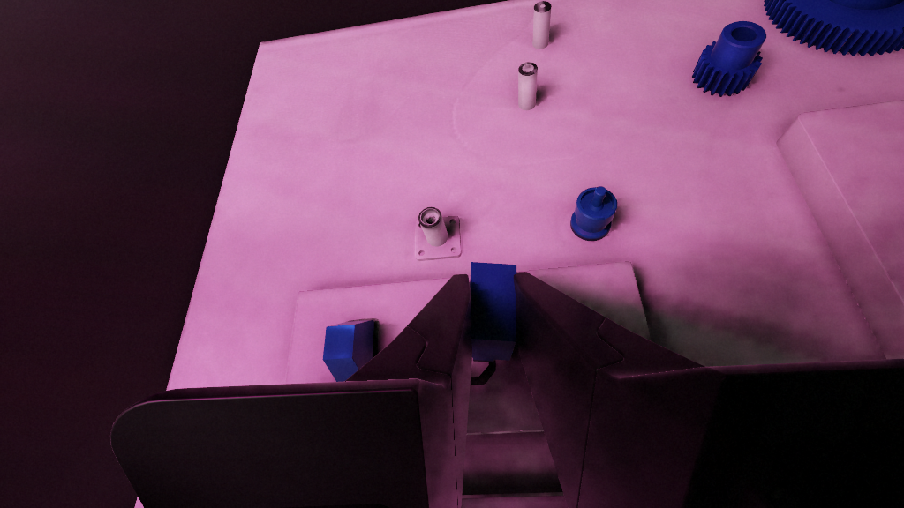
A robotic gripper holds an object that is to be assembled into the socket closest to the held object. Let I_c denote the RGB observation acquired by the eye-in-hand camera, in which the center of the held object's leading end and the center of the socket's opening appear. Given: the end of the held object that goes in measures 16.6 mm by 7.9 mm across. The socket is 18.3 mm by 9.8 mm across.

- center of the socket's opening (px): [472, 347]
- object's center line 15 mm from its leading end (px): [489, 317]
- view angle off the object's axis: 20°
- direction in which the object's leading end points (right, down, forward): [0.02, 0.51, 0.86]
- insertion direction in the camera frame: [0.15, 0.44, 0.89]
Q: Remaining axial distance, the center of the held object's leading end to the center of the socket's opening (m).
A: Unclear when looking along the axis: about 0.0000 to 0.0110 m. A look from the side would help.
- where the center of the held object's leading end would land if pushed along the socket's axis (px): [488, 338]
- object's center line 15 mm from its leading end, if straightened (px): [483, 321]
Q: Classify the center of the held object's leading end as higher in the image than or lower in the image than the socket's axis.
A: higher
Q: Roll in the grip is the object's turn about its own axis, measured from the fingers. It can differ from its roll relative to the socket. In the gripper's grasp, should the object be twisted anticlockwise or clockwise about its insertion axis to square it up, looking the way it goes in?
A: Anticlockwise
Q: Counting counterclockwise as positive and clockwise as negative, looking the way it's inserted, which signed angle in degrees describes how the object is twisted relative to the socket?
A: -6°
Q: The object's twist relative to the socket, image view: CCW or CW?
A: CW
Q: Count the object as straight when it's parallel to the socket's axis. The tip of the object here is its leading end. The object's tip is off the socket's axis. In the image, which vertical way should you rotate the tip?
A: Up
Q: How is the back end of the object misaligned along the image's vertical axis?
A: Tilted up
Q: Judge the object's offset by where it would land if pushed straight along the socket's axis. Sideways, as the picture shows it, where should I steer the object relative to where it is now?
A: Further left
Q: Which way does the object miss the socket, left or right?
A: right
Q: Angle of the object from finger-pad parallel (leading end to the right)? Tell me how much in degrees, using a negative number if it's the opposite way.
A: 0
